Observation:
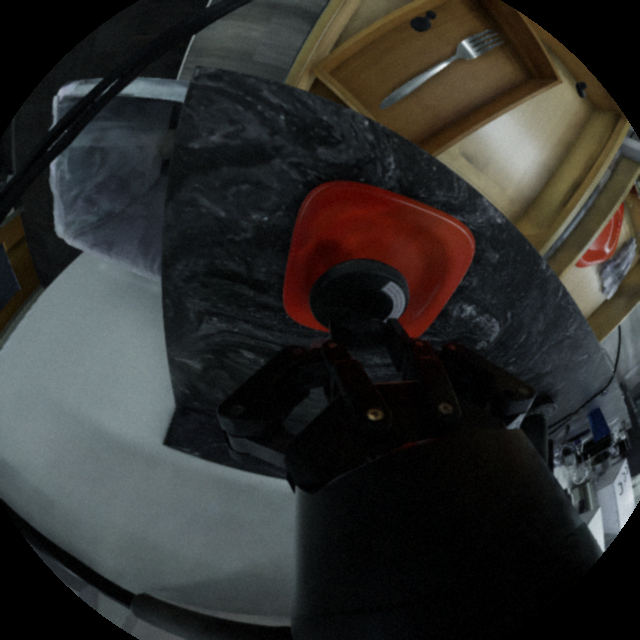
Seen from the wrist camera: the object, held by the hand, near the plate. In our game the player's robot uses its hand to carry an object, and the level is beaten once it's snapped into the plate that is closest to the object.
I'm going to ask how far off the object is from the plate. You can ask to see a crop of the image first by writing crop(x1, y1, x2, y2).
crop(160, 90, 450, 380)
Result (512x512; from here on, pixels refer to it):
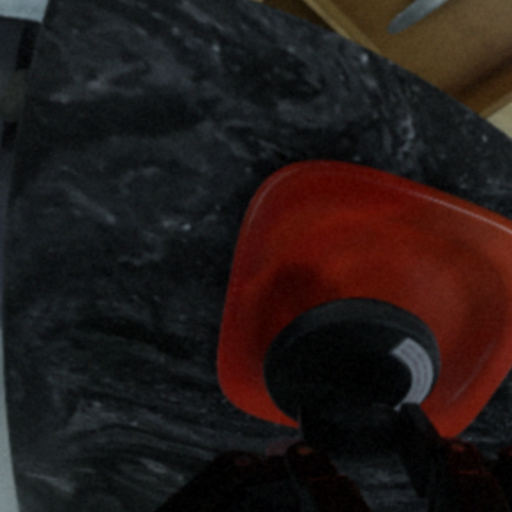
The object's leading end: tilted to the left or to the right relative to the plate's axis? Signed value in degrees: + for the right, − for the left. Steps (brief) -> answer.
Leading end at [350, 357]
30 mm back along its center line: [358, 412]
If it were straight, that would be at [353, 406]
The difference has a component of 3.9 px to the right
At about 2.57 px/mm, that's 3.9 / 2.57 = 1.5 mm
Its tail end leans asin(1.5 / 30) = 3° that way, so its leading end points to the left
Final answer: -3
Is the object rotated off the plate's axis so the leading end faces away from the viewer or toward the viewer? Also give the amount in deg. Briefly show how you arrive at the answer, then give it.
If it were straight, the object would be seen about 39° from end-on
It's seen about 47° from end-on
Its tail end leans 47 - 39 = 8° away from the viewer, so its leading end points toward the viewer
Final answer: Toward, 8 deg
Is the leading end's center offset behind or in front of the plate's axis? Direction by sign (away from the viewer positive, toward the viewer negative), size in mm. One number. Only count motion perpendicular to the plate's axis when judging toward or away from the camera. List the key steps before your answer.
Leading end at [350, 357], plate at [381, 339]
Gap along the axis ≈ 20.1 mm
Pushed straight in, it lands at [348, 330]
Its miss has a component of 12.7 px toward the viewer
Scale that way ≈ 1.71 px/mm
Offset = 12.7 / 1.71 = 7.4 mm
Final answer: -7.4
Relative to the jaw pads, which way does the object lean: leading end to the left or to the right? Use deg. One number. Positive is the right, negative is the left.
0
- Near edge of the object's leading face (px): [341, 298]
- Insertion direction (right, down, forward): [0.07, -0.70, 0.71]
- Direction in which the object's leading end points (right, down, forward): [-0.01, -0.79, 0.61]
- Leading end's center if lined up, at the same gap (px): [386, 366]
